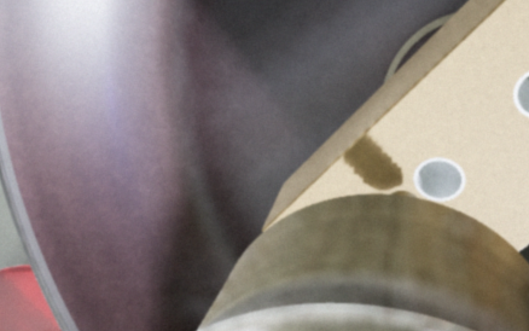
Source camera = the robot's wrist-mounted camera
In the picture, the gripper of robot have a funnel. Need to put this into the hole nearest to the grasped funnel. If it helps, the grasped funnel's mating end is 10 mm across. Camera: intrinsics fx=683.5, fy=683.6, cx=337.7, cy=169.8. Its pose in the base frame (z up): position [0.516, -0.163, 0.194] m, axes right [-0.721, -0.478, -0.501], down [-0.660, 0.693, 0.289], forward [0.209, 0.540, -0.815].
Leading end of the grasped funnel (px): (402, 208)
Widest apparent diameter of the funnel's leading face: 40 px
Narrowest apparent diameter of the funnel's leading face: 36 px
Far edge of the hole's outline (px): (436, 197)
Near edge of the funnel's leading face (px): (404, 190)
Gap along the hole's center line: 6.2 mm
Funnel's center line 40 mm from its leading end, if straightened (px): (380, 321)
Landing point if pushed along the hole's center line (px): (404, 195)
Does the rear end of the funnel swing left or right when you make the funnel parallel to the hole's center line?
Left
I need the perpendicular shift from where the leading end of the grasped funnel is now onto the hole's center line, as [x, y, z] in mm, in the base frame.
[-4.2, -9.1, -1.7]
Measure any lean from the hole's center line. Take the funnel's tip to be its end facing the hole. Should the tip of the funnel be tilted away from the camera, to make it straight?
No
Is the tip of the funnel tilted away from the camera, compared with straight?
Yes
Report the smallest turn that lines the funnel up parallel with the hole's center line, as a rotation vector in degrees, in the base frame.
[-9, -2, -4]
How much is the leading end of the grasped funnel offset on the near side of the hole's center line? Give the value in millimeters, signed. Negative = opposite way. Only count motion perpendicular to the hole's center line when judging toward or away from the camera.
-6.3
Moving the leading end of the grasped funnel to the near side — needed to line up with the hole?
Yes
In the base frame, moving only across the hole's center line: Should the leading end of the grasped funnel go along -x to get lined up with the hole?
Yes
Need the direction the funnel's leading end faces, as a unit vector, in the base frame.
[0.34, 0.16, -0.93]
